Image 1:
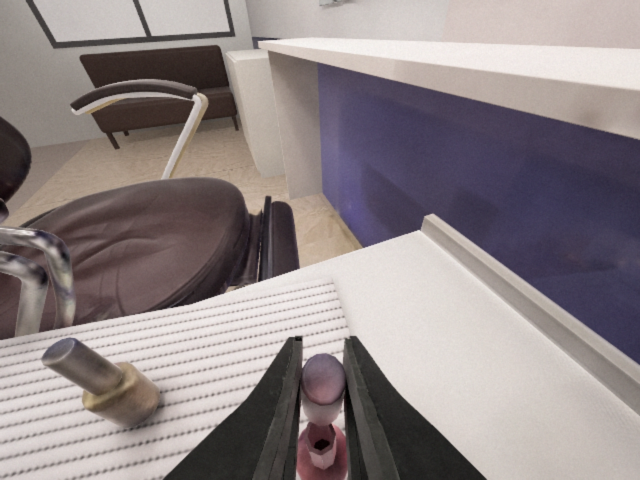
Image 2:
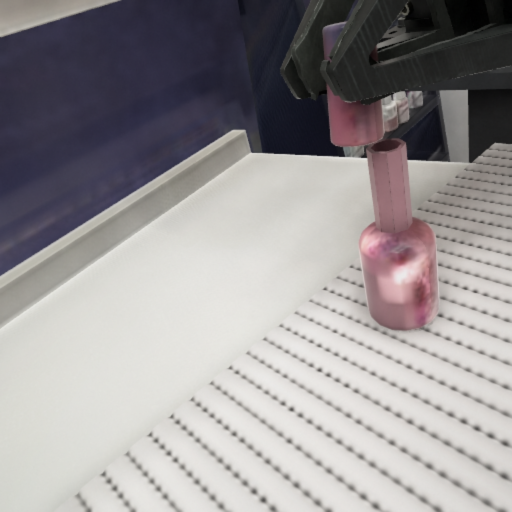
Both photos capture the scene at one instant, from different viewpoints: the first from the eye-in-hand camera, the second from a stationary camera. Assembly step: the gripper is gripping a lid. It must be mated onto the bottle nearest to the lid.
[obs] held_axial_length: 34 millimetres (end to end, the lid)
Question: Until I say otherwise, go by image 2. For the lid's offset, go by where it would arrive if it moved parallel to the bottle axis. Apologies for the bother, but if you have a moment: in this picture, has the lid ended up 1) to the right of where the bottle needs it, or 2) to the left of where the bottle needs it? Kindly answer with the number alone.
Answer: 2

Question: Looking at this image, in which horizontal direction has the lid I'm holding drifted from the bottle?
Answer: To the left.

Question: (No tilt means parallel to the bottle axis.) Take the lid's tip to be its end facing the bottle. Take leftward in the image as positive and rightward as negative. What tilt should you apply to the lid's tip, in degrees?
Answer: -3°

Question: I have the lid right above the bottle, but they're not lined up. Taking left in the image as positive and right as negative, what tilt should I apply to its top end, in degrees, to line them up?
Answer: 3°

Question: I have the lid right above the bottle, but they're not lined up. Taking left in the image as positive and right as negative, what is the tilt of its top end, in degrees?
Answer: -3°

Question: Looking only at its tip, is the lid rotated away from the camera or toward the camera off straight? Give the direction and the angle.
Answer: Toward the camera, 7°

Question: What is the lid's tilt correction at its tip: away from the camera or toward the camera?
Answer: The tip needs 7° away from the camera.

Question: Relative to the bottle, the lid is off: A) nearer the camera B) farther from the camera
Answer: A

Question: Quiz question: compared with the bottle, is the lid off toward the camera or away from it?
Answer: Toward it

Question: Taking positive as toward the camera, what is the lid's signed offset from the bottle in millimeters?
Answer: +5.4 mm
